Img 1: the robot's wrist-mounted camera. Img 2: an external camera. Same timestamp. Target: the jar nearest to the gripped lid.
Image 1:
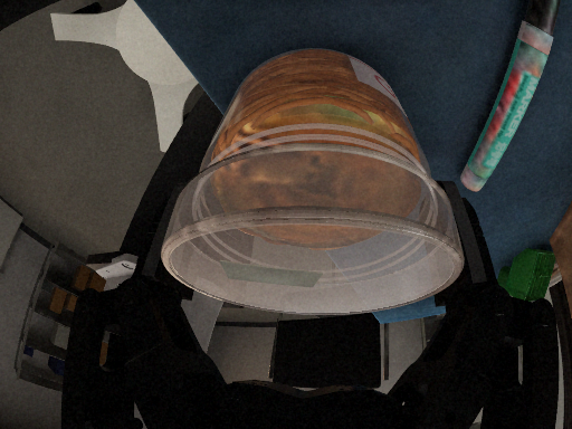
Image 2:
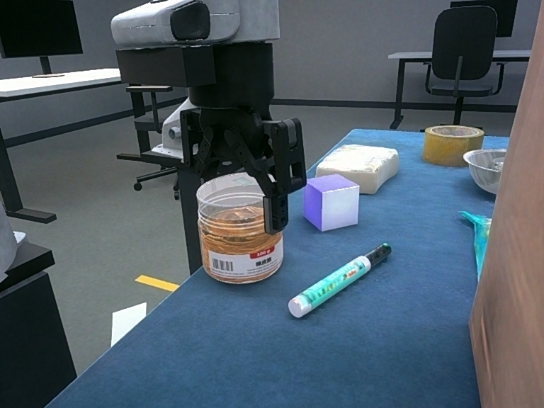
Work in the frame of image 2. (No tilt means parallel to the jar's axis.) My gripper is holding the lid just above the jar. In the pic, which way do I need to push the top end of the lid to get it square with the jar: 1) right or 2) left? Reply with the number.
1
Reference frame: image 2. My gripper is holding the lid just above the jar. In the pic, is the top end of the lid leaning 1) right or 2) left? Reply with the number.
2
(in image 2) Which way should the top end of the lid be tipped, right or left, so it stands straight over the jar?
It should be tipped right.
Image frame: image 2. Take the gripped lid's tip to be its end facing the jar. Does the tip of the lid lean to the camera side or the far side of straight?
It leans to the far side, by 2°.
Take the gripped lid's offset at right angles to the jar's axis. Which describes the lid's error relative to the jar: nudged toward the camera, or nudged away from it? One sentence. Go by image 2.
It's nudged away from the camera.
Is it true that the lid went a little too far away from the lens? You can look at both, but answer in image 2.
Yes
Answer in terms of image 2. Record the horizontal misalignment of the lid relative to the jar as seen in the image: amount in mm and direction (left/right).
2.2 mm right
